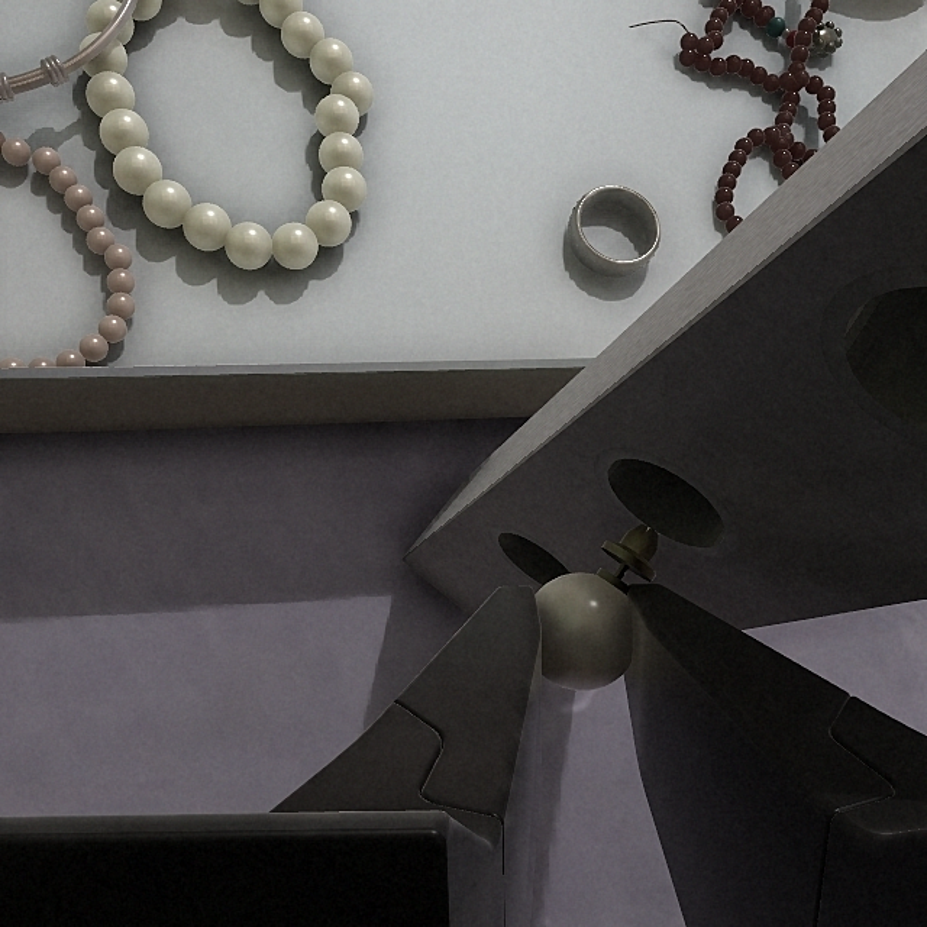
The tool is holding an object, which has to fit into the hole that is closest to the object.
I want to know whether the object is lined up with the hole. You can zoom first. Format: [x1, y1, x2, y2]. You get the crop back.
[370, 300, 780, 710]
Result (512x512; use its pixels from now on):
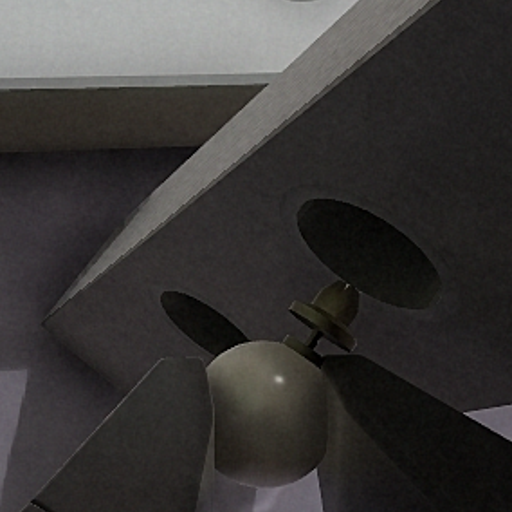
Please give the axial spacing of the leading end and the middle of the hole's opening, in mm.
3.5
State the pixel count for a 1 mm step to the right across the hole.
11.1
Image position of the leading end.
(350, 285)
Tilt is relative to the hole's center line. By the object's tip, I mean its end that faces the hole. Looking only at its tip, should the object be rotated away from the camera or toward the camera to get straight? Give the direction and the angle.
Away from the camera, 17°
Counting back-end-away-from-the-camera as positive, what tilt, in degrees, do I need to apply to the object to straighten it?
-17 degrees
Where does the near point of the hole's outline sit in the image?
(389, 223)
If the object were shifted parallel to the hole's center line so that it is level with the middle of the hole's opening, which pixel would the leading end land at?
(370, 257)
